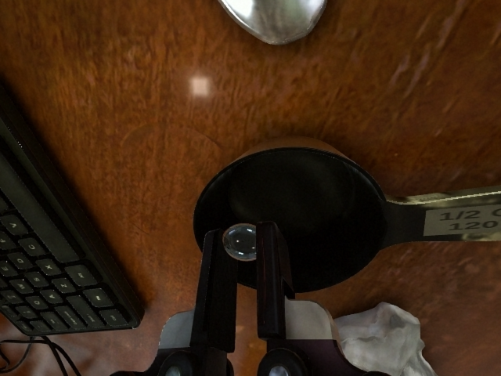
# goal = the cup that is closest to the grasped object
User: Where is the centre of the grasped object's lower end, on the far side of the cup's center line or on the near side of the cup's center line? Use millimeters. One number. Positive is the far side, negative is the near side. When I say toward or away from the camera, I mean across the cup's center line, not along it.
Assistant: -3.9
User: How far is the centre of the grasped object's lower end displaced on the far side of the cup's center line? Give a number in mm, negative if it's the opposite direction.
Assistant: -3.9
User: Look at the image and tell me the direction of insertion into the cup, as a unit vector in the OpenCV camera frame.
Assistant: [0.17, -0.46, 0.87]
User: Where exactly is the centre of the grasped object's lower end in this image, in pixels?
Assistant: [246, 235]
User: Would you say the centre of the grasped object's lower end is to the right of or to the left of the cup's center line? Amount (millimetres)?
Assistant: left, 14.6 mm
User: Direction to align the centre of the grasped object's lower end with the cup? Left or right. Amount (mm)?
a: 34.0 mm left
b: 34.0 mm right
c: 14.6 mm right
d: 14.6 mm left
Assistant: c
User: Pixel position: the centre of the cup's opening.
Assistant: [282, 232]
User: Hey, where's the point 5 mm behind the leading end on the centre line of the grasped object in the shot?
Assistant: [244, 245]
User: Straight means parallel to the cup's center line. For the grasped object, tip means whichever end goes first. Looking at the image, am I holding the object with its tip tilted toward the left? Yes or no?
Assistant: Yes
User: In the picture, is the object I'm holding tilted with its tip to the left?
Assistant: Yes
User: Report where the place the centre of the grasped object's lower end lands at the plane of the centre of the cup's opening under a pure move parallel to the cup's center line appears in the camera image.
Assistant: [250, 219]
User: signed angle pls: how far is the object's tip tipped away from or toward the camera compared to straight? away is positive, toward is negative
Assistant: -10°
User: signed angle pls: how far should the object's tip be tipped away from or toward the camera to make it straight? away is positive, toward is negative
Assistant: +10°
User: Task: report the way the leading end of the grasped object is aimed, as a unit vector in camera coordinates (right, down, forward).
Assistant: [0.09, -0.62, 0.78]
